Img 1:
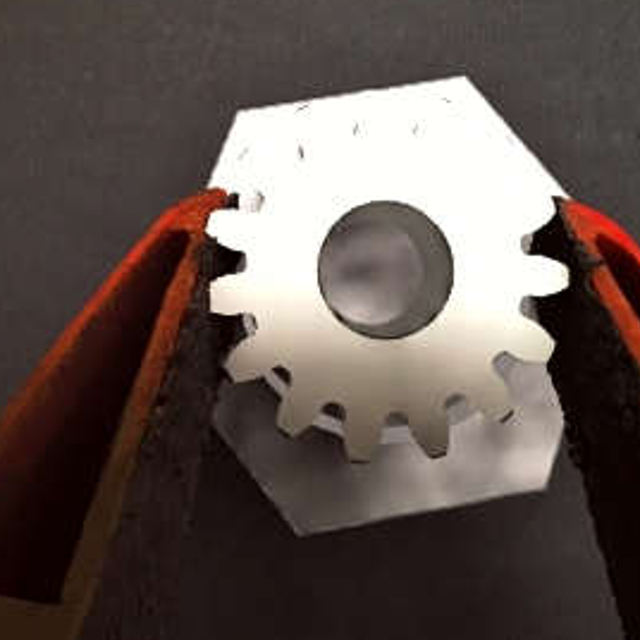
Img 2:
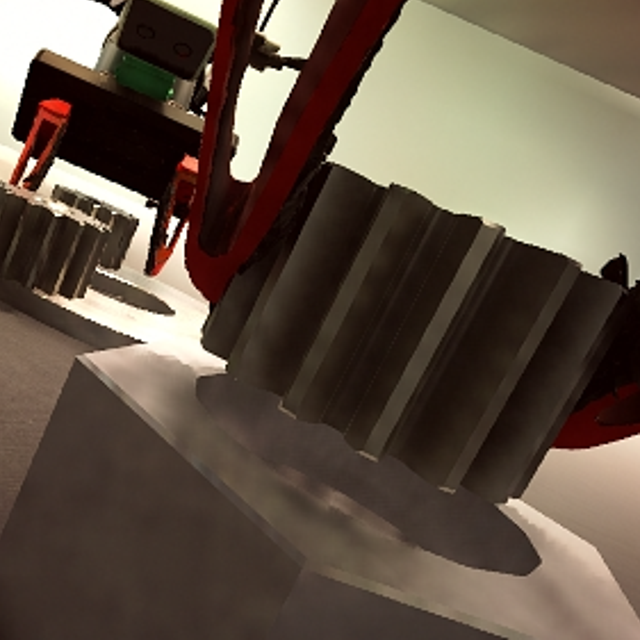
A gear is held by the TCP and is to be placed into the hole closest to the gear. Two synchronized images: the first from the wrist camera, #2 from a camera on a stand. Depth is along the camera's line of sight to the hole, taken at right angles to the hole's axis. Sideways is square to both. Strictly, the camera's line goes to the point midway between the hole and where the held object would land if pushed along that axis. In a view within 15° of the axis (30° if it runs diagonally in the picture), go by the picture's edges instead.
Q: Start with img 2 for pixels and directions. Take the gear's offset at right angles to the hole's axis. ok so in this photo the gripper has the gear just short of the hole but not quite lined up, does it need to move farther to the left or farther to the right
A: farther to the right

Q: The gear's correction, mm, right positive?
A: 3.6 mm

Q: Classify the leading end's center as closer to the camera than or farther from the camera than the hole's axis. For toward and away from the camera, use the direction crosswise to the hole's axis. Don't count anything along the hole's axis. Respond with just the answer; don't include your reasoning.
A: Farther

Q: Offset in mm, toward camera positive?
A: -2.3 mm
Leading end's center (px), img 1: x=371, y=271
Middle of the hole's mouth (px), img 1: x=386, y=293
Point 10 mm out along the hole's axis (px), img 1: x=391, y=295
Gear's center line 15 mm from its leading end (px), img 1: x=378, y=270
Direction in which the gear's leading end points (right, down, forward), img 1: [-0.04, 0.17, 0.99]
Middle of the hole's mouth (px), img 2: x=357, y=457
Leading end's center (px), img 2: x=348, y=407
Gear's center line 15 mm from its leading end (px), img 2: x=404, y=301
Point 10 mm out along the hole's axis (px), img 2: x=393, y=386
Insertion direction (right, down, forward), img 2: [-0.39, 0.90, 0.19]
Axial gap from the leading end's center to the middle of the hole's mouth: 0.0047 m
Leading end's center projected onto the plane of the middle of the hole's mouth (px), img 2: x=332, y=439
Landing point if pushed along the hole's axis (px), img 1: x=369, y=271
